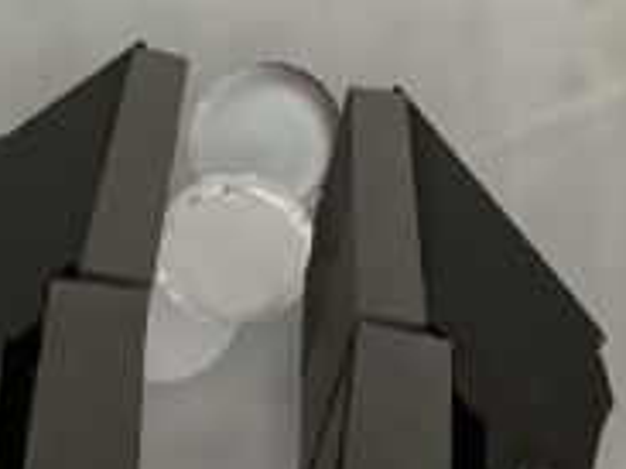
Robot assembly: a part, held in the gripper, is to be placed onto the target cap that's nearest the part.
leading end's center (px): (234, 247)
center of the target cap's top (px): (267, 141)
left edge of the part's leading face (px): (154, 247)
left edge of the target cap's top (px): (187, 142)
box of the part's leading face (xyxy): [154, 173, 314, 316]

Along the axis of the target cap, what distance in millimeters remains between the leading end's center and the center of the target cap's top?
Unclear from nearly end-on: roughly 0 to 7 mm. A side view would settle it.
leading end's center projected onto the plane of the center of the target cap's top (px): (233, 241)

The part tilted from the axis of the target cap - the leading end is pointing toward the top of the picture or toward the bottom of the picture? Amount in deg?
Unclear from this view: somewhere between 46° up and 10° up. I'd look again from closer, or from another side.

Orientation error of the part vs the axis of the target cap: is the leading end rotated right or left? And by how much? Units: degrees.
Unclear from this view: probably between 27° left and 8° right. A closer look or another angle would help.

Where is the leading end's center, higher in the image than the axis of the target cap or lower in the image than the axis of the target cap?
lower

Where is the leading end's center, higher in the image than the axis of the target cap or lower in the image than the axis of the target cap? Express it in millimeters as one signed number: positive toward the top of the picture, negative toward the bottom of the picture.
-12
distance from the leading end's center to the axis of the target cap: 13 mm
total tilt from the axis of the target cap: 16°
